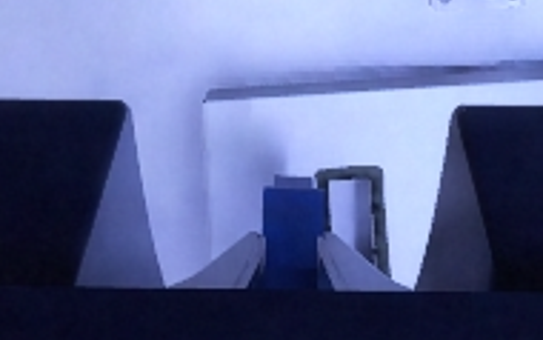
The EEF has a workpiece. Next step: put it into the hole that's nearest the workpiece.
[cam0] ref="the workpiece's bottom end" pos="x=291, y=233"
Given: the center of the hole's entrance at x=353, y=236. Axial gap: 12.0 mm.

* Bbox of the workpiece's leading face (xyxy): [269, 175, 313, 291]
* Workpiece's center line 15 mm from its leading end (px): x=291, y=271
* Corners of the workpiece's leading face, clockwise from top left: x=273, y=175, x=313, y=176, x=309, y=291, x=269, y=289
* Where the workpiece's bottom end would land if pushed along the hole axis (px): x=292, y=207
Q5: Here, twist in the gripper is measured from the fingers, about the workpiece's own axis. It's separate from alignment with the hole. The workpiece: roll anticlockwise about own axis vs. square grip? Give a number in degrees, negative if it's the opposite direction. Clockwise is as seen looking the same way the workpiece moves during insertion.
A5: -1
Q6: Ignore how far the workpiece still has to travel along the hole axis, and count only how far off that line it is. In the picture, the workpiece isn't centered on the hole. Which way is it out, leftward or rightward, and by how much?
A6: Leftward, 10.3 mm
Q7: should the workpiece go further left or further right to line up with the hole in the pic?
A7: further right
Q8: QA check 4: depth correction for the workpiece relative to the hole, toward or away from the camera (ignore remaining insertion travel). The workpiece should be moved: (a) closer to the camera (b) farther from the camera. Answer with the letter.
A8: b
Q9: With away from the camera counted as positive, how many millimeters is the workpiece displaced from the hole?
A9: -5.3 mm
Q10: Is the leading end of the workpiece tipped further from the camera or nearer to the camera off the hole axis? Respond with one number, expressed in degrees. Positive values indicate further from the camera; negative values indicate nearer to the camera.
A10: 0
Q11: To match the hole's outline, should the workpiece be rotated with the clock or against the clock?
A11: against
